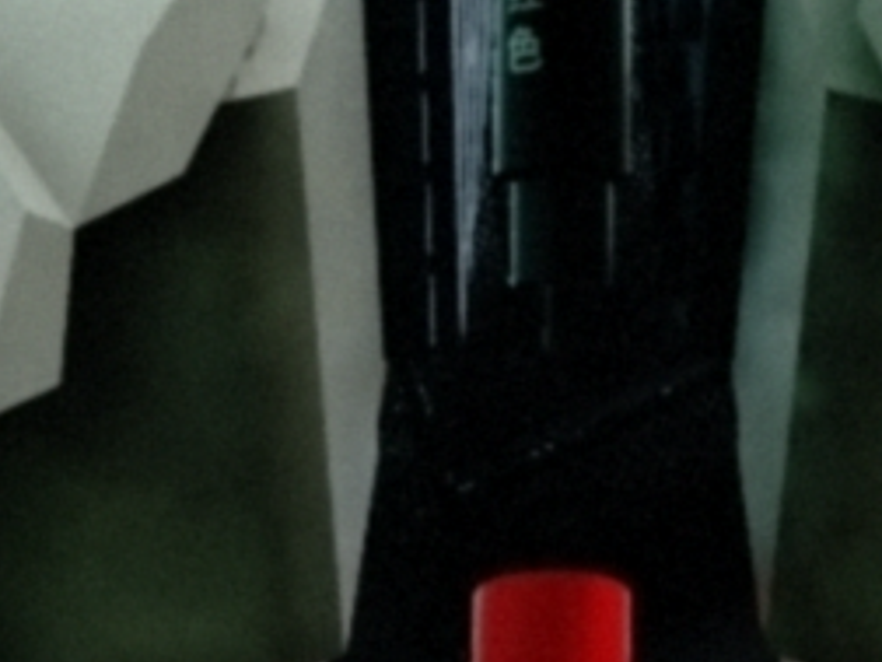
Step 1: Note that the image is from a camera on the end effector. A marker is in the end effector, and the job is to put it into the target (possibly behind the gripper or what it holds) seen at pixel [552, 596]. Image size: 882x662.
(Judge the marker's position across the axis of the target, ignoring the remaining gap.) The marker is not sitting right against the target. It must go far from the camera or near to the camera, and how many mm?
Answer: Far from the camera, by 6.0 mm.
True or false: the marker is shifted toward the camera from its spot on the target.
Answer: True
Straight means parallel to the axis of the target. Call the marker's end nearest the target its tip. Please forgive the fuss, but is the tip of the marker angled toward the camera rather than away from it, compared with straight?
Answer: No
